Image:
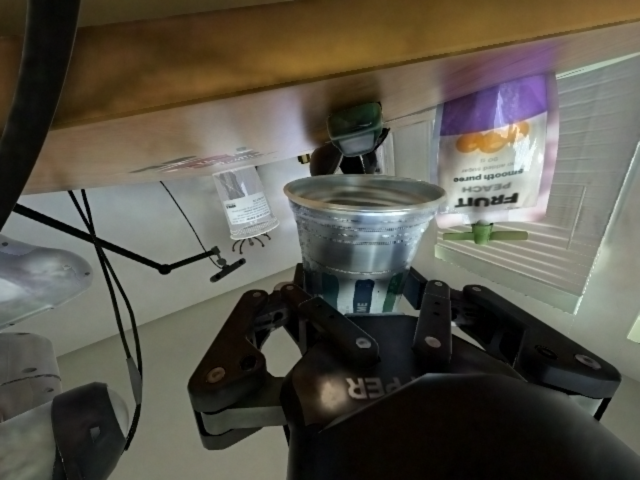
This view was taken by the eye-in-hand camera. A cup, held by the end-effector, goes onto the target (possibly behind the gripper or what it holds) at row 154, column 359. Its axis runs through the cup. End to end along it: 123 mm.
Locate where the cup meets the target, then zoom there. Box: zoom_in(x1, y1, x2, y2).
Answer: zoom_in(210, 30, 500, 320)
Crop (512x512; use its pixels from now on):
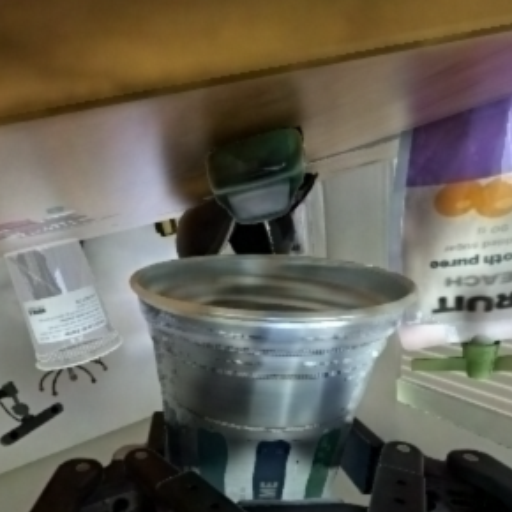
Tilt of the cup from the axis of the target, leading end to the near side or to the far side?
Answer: near side
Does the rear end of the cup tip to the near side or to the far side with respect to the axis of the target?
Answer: far side
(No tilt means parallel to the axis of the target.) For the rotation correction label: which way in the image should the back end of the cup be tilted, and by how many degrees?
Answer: Right, 13°
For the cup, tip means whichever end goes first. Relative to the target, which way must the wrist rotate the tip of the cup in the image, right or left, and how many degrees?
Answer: Left, 13 degrees
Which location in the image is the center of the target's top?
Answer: (263, 219)
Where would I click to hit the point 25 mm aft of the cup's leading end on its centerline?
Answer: (259, 338)
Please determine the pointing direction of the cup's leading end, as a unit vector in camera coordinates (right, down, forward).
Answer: [0.00, -0.89, -0.45]
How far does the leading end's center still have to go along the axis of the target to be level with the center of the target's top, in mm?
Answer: 17 mm
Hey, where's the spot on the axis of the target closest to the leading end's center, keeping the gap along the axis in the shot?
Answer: (270, 270)
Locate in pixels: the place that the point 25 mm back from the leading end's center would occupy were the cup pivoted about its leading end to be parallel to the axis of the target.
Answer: (274, 338)
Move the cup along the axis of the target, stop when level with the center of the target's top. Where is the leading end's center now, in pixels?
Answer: (257, 221)
